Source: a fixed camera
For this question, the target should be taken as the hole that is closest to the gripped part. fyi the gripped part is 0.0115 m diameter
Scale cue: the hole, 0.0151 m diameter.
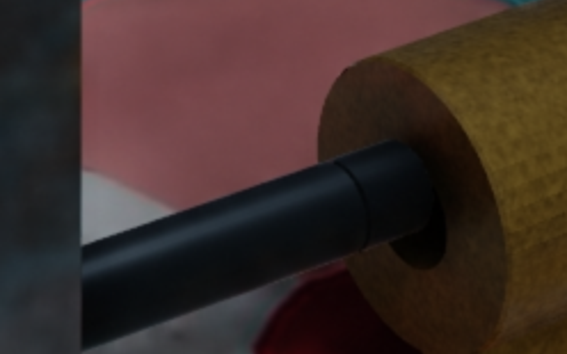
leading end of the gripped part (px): (406, 184)
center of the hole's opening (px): (408, 211)
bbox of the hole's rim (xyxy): [371, 151, 446, 270]
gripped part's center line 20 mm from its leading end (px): (271, 232)
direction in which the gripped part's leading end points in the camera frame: [0.83, -0.29, 0.47]
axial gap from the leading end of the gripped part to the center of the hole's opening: 1.1 mm
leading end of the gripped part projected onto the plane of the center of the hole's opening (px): (413, 181)
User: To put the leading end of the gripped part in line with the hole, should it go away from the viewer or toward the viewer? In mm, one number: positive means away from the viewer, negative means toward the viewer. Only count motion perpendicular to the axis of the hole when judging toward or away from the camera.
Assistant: 3.4
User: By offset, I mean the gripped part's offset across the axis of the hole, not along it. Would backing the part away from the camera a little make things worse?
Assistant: No
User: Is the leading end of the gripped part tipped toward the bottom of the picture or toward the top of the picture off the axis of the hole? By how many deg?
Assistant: 0.6 degrees down
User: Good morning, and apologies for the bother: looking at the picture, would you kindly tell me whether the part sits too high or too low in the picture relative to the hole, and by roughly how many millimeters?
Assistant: Too high, by 3.2 mm
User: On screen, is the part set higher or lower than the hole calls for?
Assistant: higher
